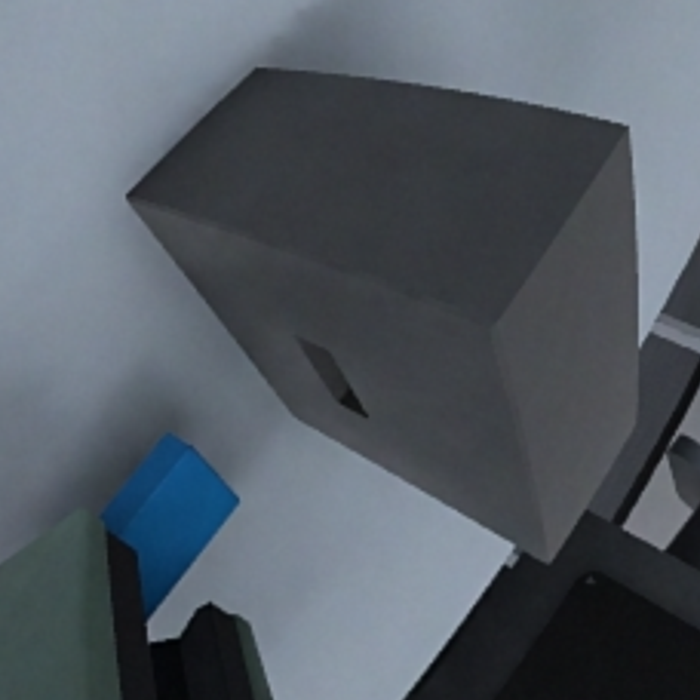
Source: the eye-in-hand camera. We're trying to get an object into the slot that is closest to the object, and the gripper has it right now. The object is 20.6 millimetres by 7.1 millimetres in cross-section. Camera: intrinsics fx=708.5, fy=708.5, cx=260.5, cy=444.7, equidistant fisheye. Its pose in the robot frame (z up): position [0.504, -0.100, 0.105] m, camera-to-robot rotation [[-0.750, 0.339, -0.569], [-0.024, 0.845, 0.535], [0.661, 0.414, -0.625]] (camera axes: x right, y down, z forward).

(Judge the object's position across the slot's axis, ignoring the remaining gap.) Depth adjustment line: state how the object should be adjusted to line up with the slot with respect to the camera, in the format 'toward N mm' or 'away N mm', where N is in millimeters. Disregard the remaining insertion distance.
toward 6.8 mm
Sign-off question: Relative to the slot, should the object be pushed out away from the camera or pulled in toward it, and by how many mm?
In toward the camera, 6.8 mm
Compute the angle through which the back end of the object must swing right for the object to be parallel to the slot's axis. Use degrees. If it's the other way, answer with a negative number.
0
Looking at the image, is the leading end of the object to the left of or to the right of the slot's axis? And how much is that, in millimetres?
7.7 mm left
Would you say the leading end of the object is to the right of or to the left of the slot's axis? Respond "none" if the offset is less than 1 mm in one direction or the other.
Left
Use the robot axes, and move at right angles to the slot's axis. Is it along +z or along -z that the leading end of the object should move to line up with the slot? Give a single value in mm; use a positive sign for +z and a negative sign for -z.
10.3
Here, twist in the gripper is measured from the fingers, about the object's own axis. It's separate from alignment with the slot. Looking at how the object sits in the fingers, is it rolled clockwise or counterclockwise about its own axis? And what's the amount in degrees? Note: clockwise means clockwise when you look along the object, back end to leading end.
12° clockwise
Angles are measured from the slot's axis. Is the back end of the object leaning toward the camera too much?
Yes
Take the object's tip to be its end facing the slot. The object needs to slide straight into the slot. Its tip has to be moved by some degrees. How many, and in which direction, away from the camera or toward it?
4 degrees, toward the camera.
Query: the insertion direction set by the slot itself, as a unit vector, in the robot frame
[-0.80, -0.59, 0.00]
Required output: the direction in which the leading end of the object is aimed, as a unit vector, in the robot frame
[-0.83, -0.55, -0.05]
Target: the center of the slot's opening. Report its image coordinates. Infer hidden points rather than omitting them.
(333, 378)
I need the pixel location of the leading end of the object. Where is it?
(206, 466)
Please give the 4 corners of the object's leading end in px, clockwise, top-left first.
(166, 429), (193, 445), (243, 501), (217, 485)
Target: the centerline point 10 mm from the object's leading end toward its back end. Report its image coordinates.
(171, 510)
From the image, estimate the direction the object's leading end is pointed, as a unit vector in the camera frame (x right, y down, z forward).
[0.60, -0.77, 0.21]
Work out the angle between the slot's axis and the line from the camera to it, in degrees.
74
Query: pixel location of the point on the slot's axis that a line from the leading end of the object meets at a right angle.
(243, 492)
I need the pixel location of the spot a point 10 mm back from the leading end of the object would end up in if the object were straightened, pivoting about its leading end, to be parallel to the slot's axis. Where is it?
(171, 510)
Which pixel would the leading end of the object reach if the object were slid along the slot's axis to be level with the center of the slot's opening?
(293, 359)
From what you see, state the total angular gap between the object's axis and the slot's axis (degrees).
4
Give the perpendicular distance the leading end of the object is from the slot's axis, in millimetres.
10.3
